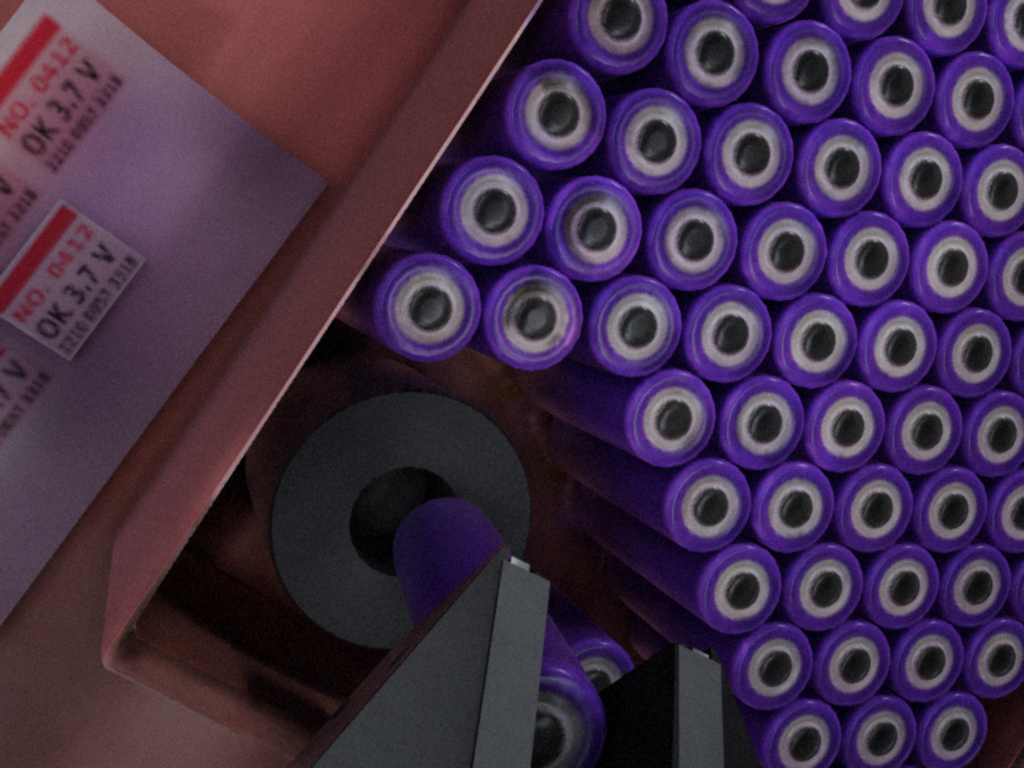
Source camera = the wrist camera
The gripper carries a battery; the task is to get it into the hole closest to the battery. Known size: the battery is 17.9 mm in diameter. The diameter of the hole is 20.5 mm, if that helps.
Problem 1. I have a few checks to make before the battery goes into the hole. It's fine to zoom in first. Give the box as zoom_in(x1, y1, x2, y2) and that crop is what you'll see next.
zoom_in(250, 390, 540, 680)
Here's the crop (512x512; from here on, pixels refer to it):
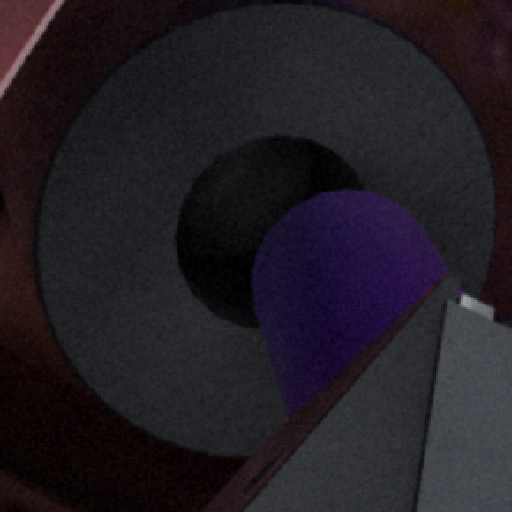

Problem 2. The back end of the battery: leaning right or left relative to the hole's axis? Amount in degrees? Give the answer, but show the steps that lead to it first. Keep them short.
Leading end at (342, 275)
10 mm back along its center line: (359, 312)
If it were straight, that would be at (370, 307)
The difference has a component of 10.5 px left
At about 10.53 px/mm, that's 10.5 / 10.53 = 1.0 mm
Its back end leans asin(1.0 / 10) = 6° that way, so its leading end points right
Answer: 6° left

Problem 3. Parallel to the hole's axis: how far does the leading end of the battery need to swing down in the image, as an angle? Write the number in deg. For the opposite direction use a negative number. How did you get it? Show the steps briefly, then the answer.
Leading end at (342, 275)
10 mm back along its center line: (359, 312)
If it were straight, that would be at (370, 307)
The difference has a component of 4.5 px down in the image
At about 10.41 px/mm, that's 4.5 / 10.41 = 0.4 mm
Its back end leans asin(0.4 / 10) = 2° that way, so its leading end points up in the image
Answer: 2

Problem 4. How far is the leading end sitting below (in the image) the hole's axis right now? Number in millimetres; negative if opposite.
0.9
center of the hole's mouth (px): (275, 233)
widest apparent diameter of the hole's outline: 202 px
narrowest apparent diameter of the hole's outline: 186 px
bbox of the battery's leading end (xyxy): [251, 187, 432, 361]
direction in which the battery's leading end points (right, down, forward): [-0.22, -0.20, 0.96]
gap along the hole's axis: 12.9 mm
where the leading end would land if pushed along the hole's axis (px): (310, 238)
